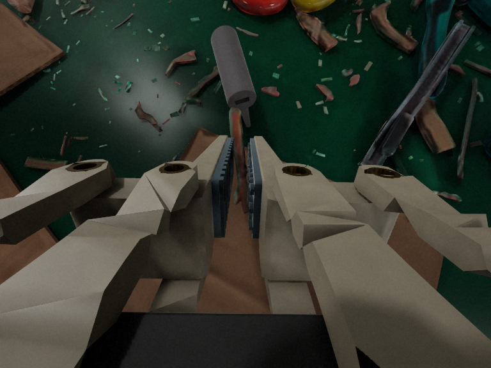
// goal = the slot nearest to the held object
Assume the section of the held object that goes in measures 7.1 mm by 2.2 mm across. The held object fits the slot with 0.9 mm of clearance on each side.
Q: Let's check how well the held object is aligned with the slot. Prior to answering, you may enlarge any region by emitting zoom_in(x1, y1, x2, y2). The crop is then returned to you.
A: zoom_in(180, 60, 280, 160)
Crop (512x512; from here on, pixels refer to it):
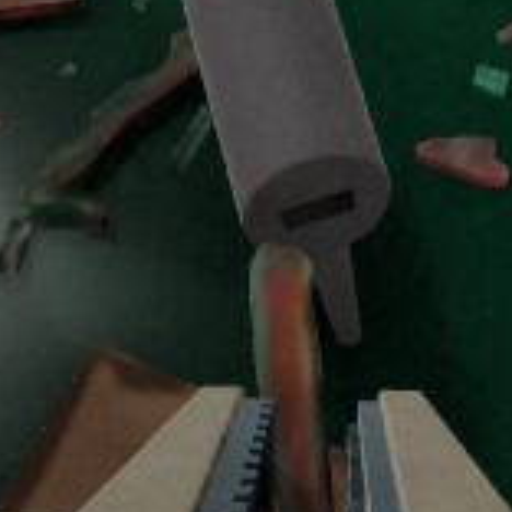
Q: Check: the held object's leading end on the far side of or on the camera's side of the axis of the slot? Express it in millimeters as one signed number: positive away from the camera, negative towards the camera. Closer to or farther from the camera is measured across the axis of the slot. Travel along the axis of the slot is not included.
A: -8.2
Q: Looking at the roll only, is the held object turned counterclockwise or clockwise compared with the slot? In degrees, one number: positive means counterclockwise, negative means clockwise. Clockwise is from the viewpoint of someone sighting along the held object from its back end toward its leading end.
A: 1
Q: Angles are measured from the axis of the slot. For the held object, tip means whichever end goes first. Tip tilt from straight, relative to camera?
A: 10° toward the camera.
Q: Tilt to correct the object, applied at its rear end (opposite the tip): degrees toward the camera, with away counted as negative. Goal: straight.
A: 10°
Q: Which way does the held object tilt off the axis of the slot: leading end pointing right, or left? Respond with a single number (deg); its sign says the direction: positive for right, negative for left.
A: 9
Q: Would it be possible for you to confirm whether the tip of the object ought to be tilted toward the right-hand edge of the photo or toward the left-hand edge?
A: It ought to be tilted toward the left-hand edge.
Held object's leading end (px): (276, 244)
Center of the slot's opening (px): (317, 210)
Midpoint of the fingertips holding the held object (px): (309, 497)
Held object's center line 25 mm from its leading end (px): (300, 475)
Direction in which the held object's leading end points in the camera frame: [-0.11, -0.99, 0.05]
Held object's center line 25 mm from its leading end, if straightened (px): (333, 455)
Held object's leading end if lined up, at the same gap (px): (335, 272)
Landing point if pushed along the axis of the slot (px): (258, 178)
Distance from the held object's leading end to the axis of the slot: 9.9 mm
